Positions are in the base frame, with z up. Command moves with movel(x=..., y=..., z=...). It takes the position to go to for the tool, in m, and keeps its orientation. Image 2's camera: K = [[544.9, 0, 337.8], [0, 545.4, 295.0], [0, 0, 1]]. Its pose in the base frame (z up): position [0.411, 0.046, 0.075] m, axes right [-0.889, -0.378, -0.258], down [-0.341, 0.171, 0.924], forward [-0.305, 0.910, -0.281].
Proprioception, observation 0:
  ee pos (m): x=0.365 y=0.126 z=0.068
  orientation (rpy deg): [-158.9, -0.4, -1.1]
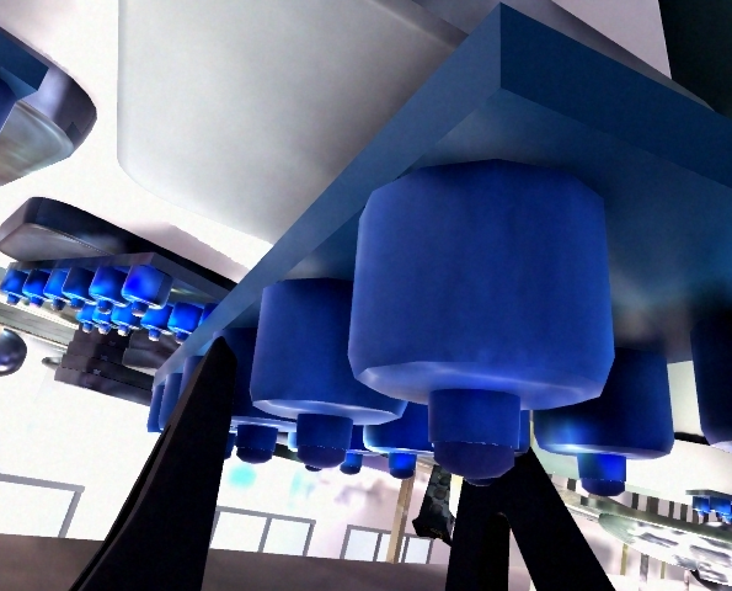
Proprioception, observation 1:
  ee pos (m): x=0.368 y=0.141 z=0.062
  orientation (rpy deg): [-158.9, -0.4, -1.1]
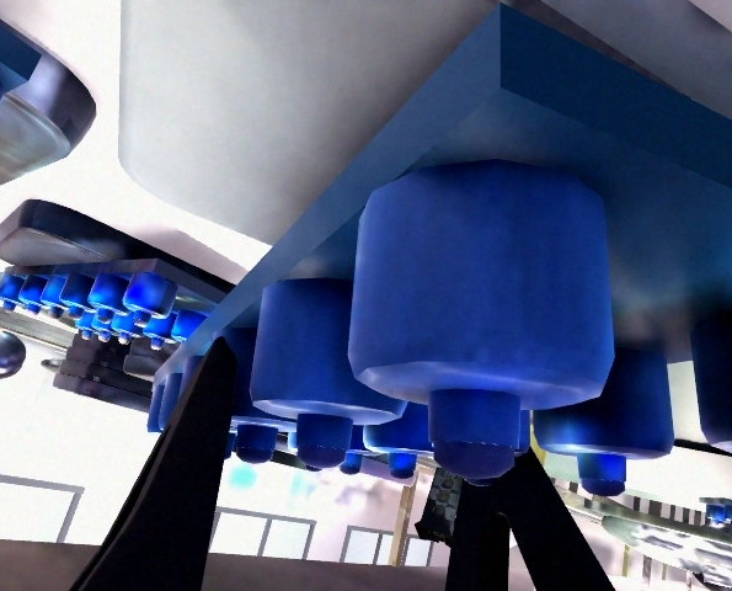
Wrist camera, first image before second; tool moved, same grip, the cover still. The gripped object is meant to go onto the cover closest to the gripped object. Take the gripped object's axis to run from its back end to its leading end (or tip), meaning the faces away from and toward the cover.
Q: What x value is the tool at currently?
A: 0.368
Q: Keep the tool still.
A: movel(x=0.368, y=0.141, z=0.062)
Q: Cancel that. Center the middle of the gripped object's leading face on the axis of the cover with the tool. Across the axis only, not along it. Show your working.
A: Now at x=0.368 y=0.141 z=0.062
Move by x=0.003 y=-0.006 z=0.000
x: 0.368 + 0.003 = 0.371
y: 0.141 - 0.006 = 0.135
z: 0.062 + 0.000 = 0.062
Answer: movel(x=0.371, y=0.135, z=0.062)
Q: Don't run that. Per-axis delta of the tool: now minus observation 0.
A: x=0.003 y=0.015 z=-0.006
